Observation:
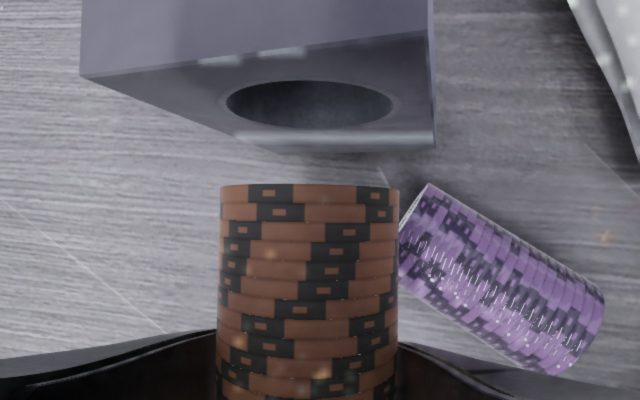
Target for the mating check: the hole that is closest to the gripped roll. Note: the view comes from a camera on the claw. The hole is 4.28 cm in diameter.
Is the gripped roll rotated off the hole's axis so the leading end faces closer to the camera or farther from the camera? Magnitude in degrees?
1° closer
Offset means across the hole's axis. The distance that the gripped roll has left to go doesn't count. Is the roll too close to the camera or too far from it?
Too close
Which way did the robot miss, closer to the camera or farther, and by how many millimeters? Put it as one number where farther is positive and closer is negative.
-13.6 mm
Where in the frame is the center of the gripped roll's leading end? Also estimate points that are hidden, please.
x=310, y=189
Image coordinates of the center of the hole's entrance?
x=310, y=109
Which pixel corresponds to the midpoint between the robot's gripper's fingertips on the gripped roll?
x=309, y=328
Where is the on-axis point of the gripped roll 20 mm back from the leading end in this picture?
x=308, y=279
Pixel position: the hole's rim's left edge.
x=227, y=107
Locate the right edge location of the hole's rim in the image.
x=391, y=111
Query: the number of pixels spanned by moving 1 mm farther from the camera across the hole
1.1
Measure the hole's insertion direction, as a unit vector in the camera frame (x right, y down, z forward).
[0.01, -1.00, 0.04]
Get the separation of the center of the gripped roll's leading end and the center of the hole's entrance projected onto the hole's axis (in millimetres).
22.0
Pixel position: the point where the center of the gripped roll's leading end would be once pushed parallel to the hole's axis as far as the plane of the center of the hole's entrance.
x=311, y=92
